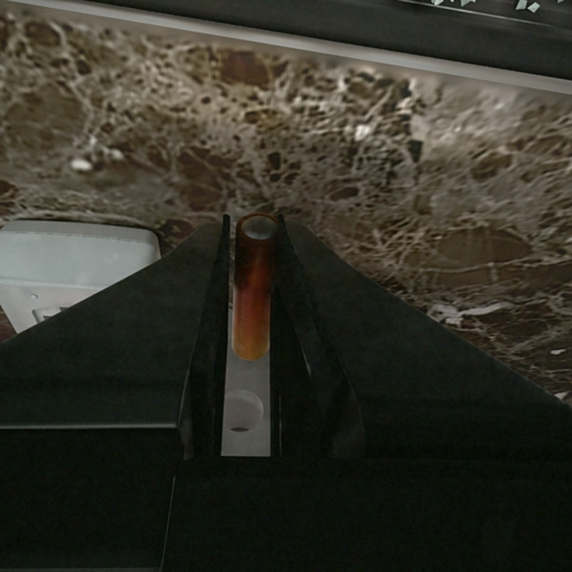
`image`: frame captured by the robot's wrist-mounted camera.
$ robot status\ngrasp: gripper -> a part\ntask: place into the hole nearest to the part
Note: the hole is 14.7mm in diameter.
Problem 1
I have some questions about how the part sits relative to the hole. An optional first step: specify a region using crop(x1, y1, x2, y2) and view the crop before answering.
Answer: crop(110, 250, 330, 470)
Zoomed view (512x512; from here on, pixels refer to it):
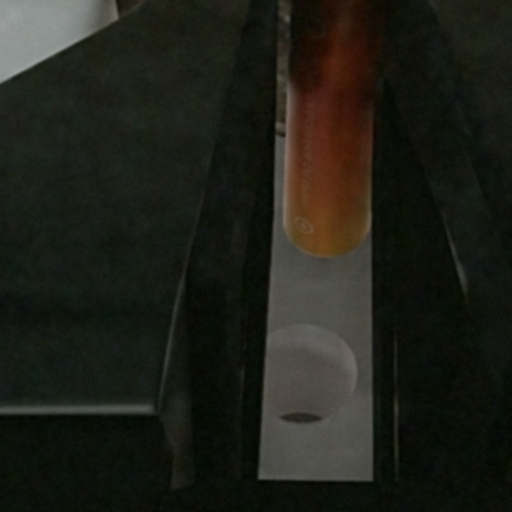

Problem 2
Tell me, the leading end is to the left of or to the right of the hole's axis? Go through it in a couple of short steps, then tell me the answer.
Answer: Leading end at (326, 229), hole at (302, 372)
Gap along the axis ≈ 30.0 mm
Pushed straight in, it lands at (318, 357)
Its miss has a component of 14.8 px right
Scale that way ≈ 7.39 px/mm
Offset = 14.8 / 7.39 = 2.0 mm
So: right

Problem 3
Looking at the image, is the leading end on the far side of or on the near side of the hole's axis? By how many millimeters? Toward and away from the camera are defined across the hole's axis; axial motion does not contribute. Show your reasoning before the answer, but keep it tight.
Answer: Leading end at (326, 229), hole at (302, 372)
Gap along the axis ≈ 30.0 mm
Pushed straight in, it lands at (318, 357)
Its miss has a component of 15.5 px to the far side
Scale that way ≈ 6.66 px/mm
Offset = 15.5 / 6.66 = 2.3 mm
So: 2.3 mm to the far side

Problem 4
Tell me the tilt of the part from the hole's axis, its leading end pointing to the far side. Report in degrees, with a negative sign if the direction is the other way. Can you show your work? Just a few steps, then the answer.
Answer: If it were straight, the part would be seen about 35° from end-on
It's seen about 36° from end-on
Its rear end leans 36 - 35 = 1° to the far side, so its leading end points to the near side
So: -1
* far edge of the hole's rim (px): (305, 324)
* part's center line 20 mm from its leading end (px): (335, 117)
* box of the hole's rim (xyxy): [247, 324, 357, 423]
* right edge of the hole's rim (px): (357, 374)
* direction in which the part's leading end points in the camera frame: [-0.10, 0.68, 0.73]
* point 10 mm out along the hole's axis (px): (304, 333)
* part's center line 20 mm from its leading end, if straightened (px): (333, 117)
